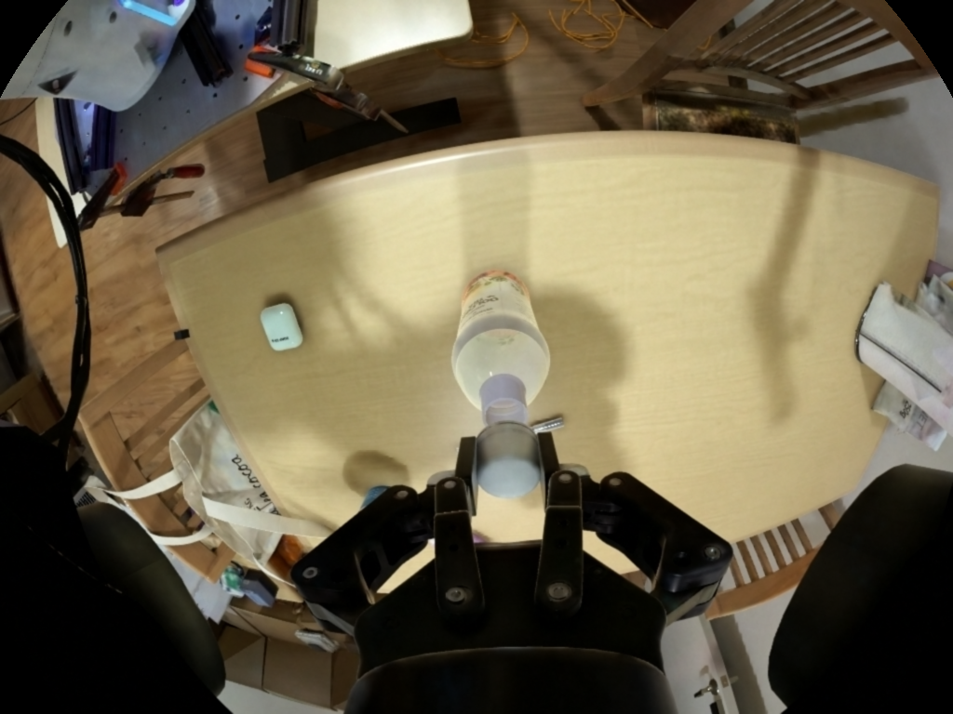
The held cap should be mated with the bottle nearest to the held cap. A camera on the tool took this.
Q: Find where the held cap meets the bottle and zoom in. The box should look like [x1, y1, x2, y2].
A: [450, 360, 570, 480]
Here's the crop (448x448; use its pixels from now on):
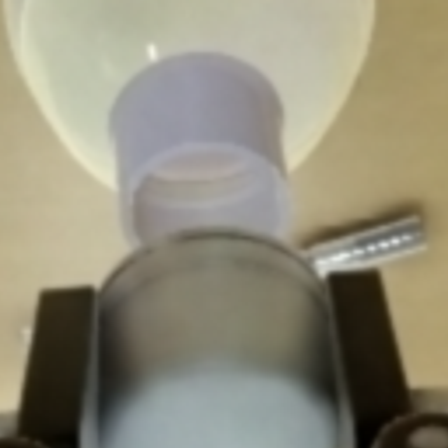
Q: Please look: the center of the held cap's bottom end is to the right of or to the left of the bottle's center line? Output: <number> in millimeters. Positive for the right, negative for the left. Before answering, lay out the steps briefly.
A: Leading end at [210, 314], bottle at [206, 213]
Gap along the axis ≈ 18.6 mm
Pushed straight on, it lands at [204, 231]
Its miss has a component of 3.4 px to the left
Scale that way ≈ 7.01 px/mm
Offset = 3.4 / 7.01 = 0.5 mm
Final answer: -0.5
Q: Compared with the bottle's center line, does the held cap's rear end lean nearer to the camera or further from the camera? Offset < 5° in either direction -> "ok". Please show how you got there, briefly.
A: Leading end at [210, 314]
20 mm back along its center line: [214, 421]
If it were straight, that would be at [217, 418]
The difference has a component of 2.4 px further from the camera
At about 5.72 px/mm, that's 2.4 / 5.72 = 0.4 mm
Its rear end leans asin(0.4 / 20) = 1° that way, so its leading end points nearer to the camera
Final answer: ok
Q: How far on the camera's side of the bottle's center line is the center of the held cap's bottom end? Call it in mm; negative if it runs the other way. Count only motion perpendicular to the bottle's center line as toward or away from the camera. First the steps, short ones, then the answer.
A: Leading end at [210, 314], bottle at [206, 213]
Gap along the axis ≈ 18.6 mm
Pushed straight on, it lands at [204, 231]
Its miss has a component of 18.0 px further from the camera
Scale that way ≈ 5.56 px/mm
Offset = 18.0 / 5.56 = 3.2 mm
Final answer: -3.2
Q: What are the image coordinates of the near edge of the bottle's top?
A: [200, 140]
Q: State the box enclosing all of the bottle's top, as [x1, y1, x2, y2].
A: [119, 141, 293, 280]
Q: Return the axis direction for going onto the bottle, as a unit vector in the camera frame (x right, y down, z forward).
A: [0.02, -0.45, 0.89]
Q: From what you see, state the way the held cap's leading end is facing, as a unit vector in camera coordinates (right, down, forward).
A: [0.04, -0.47, 0.88]
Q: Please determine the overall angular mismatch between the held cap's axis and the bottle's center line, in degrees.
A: 2°
